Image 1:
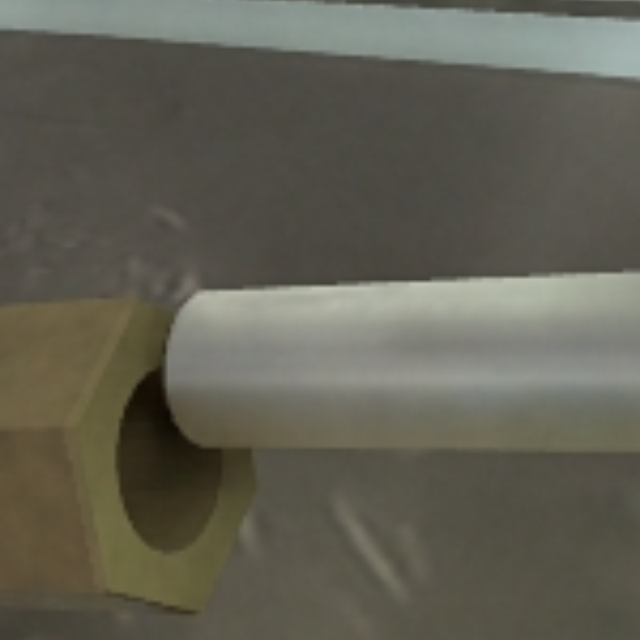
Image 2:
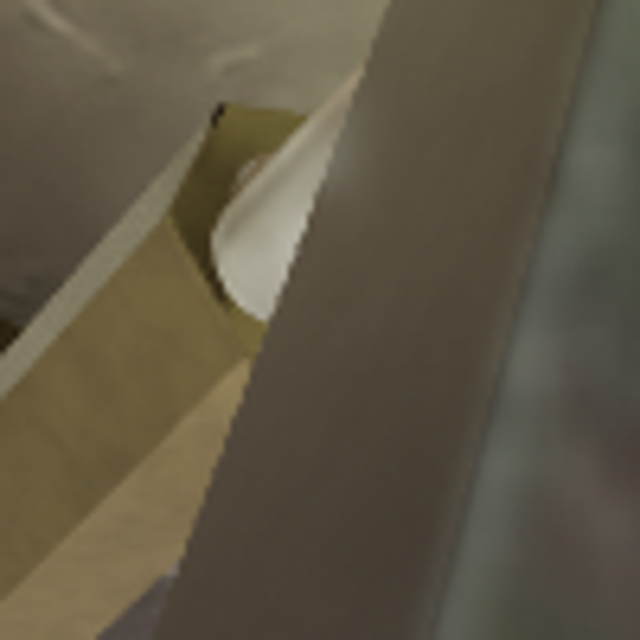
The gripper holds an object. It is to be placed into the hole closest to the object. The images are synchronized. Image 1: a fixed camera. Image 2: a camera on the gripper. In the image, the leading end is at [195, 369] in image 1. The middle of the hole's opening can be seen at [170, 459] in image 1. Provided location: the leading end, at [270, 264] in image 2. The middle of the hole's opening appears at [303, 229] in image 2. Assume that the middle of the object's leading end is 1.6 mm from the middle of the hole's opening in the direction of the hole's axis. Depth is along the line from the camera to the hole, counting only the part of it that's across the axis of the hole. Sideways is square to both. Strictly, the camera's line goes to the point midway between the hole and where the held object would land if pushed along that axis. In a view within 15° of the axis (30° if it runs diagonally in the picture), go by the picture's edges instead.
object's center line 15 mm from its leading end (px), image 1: [482, 364]
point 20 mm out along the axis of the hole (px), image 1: [557, 454]
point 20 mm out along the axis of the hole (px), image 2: [474, 52]
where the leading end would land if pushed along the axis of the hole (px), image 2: [257, 277]
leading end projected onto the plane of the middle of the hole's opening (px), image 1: [168, 370]
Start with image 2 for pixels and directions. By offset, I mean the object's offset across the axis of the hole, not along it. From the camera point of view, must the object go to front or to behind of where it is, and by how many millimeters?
To behind, 5 mm
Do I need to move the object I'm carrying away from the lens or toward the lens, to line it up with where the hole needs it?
I need to move it away from the lens.
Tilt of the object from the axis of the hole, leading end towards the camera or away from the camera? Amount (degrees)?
towards, 1°
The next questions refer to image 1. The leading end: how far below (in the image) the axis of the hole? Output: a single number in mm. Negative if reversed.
-5
